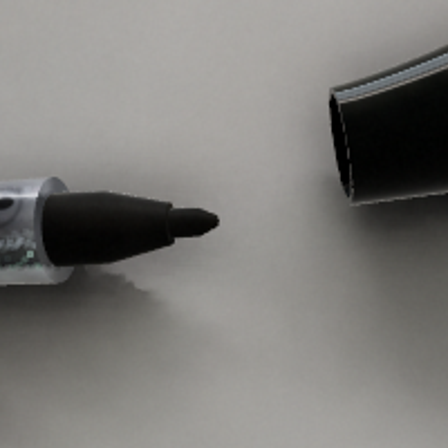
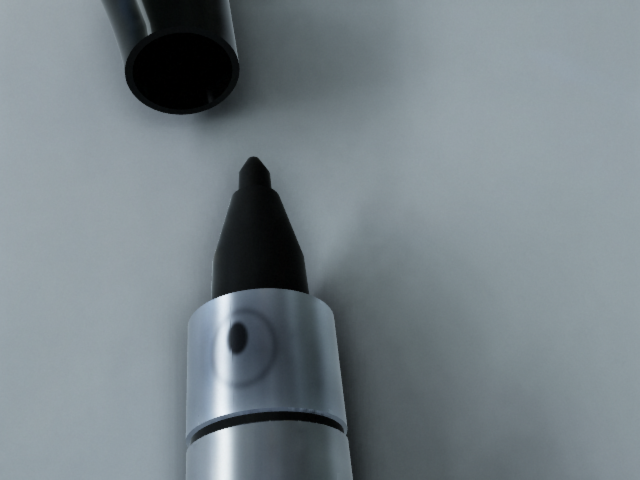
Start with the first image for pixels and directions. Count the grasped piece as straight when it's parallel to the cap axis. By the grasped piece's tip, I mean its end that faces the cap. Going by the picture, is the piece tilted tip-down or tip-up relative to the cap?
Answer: tip-down
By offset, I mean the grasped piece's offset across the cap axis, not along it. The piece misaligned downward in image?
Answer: Yes
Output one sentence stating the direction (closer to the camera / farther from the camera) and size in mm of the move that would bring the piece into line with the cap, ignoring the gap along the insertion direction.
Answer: Move it 1.9 mm farther from the camera.
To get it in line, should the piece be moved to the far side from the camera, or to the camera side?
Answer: To the far side from the camera, 1.9 mm.
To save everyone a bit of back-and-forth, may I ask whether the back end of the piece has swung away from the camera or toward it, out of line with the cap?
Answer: Away
